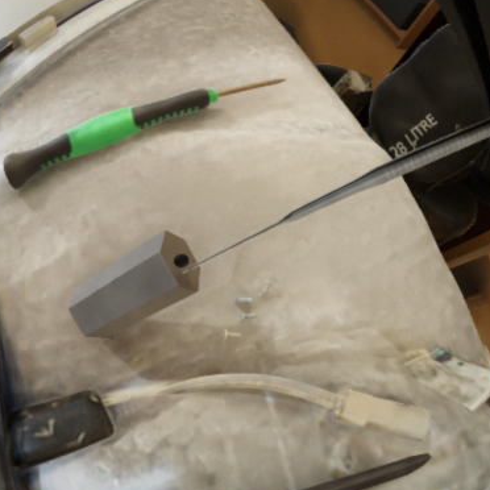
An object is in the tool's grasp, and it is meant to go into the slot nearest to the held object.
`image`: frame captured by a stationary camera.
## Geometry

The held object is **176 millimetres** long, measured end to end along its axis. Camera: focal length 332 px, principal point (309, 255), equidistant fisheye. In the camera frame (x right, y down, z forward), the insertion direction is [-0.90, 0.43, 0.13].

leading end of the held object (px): (181, 272)
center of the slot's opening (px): (181, 260)
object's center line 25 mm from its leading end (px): (265, 229)
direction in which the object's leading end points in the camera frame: [-0.90, 0.42, 0.14]

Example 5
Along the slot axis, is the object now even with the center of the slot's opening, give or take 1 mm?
yes
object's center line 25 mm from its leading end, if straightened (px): (265, 228)
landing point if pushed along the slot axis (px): (179, 273)

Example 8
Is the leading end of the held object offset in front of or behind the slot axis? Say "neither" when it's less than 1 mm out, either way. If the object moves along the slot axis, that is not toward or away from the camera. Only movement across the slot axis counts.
in front

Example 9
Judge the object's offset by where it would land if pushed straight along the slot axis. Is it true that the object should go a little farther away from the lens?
Yes
